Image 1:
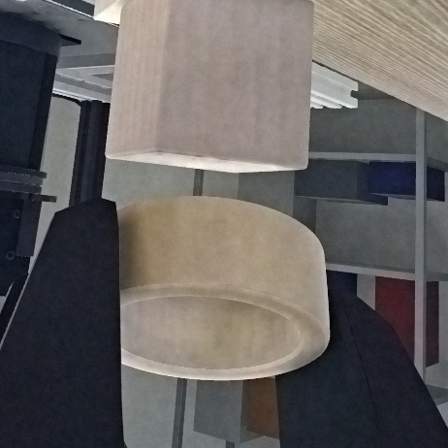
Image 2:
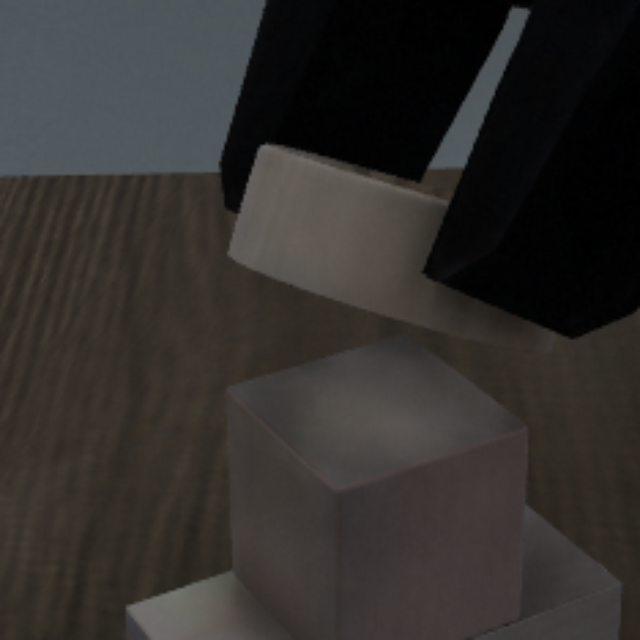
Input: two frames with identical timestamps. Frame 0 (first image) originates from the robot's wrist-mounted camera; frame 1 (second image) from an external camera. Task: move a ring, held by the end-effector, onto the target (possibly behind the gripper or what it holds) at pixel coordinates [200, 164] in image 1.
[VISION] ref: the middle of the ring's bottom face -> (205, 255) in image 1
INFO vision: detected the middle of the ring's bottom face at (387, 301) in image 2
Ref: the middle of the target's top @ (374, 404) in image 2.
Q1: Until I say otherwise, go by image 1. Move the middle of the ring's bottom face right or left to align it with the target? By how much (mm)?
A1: left, 2.1 mm
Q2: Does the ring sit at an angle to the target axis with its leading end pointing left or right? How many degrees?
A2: left, 2°
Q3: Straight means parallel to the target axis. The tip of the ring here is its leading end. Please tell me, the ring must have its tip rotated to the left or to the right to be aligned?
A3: To the right.
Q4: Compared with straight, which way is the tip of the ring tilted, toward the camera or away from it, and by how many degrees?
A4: Away from the camera, 28°
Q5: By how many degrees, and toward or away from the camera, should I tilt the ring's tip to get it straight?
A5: 28 degrees, toward the camera.
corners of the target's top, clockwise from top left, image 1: (102, 157), (154, 151), (311, 171), (236, 174)
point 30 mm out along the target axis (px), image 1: (186, 340)
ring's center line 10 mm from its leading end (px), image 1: (202, 311)
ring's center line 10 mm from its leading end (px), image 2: (411, 224)
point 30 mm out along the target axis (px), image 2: (374, 193)
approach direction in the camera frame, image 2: [0.05, 0.88, 0.47]
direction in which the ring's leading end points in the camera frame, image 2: [-0.28, 0.95, 0.12]
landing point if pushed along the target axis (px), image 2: (387, 410)
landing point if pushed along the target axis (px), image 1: (212, 165)
